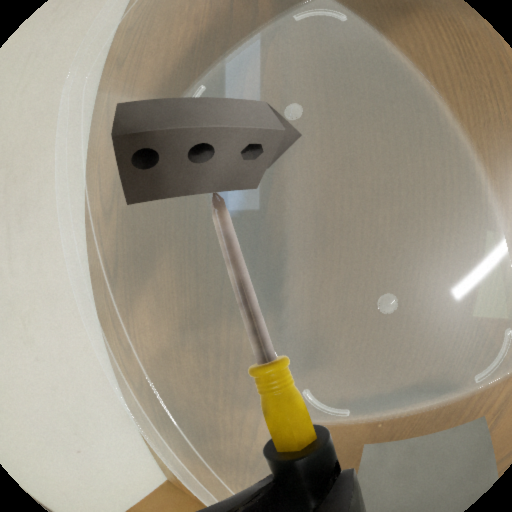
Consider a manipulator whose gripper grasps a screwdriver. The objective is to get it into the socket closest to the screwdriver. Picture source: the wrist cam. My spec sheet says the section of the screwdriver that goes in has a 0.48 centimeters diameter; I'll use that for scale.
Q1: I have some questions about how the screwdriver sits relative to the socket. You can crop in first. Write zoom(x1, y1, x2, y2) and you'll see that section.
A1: zoom(90, 130, 310, 350)
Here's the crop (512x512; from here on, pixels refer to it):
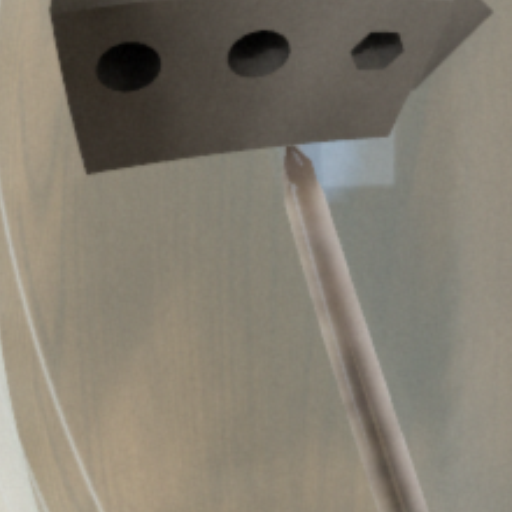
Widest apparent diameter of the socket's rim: 64 px
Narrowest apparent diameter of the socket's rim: 45 px
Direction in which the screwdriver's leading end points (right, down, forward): [-0.31, -0.90, 0.31]
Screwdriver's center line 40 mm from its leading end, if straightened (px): x=392, y=462
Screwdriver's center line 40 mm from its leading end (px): x=387, y=464
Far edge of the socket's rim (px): x=265, y=75
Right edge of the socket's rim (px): x=289, y=45
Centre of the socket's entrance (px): x=259, y=54
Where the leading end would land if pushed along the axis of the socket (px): x=263, y=61

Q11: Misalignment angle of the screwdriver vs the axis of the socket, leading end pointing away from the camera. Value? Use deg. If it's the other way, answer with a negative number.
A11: -1

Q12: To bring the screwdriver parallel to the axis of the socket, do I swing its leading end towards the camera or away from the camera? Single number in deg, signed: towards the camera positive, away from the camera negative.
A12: -1

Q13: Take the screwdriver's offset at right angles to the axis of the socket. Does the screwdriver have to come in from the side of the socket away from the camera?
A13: Yes
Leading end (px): x=289, y=147
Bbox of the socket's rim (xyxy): [227, 30, 290, 77]
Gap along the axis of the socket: 16.7 mm

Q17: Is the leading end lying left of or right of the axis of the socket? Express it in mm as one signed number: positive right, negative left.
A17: 0.4
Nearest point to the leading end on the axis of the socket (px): x=284, y=141
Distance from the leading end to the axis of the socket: 1.6 mm
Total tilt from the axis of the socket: 1°
